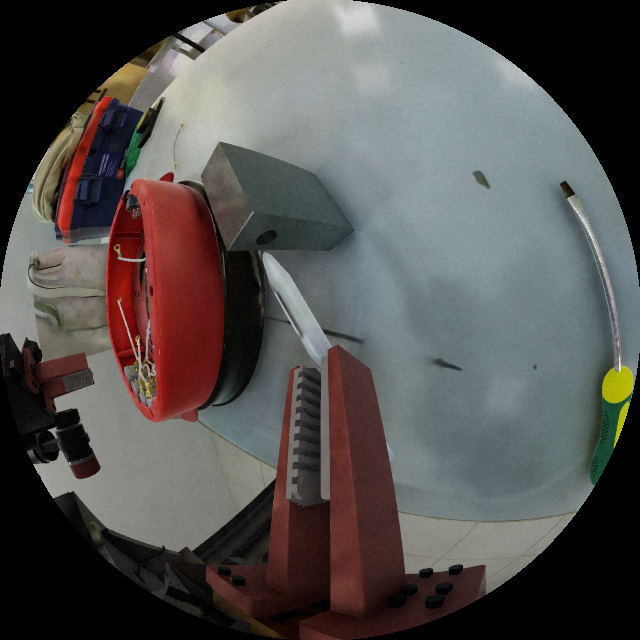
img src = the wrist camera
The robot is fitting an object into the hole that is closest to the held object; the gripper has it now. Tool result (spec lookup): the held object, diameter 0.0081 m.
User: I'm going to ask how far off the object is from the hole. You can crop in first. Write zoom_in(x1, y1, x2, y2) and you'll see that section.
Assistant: zoom_in(210, 210, 320, 320)
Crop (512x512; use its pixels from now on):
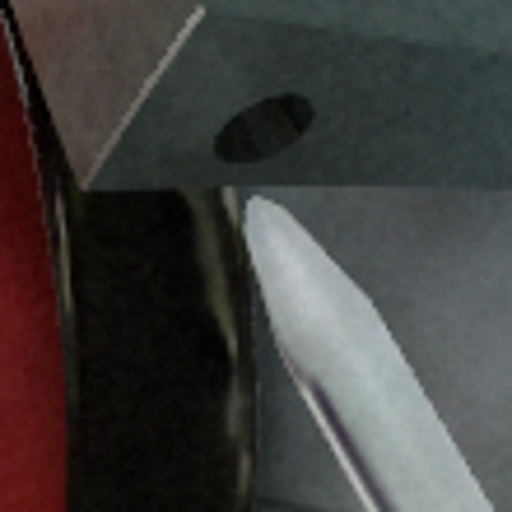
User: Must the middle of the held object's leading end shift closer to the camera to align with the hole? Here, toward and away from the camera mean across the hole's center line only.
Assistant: Yes
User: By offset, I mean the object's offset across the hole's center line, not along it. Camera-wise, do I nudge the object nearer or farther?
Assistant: nearer
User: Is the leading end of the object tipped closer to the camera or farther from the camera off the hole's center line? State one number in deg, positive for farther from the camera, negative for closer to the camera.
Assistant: +1
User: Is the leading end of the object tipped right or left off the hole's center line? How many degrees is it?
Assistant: Left, 3°
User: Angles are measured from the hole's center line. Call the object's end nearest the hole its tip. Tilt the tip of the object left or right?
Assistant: Right
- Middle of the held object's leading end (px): (252, 199)
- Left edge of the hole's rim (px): (214, 155)
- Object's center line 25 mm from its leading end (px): (398, 456)
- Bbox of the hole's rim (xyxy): [214, 94, 314, 164]
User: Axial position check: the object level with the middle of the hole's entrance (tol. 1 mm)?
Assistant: No
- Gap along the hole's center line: 4.1 mm
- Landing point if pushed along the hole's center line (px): (234, 161)
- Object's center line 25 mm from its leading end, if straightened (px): (384, 465)
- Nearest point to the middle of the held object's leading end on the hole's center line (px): (283, 168)
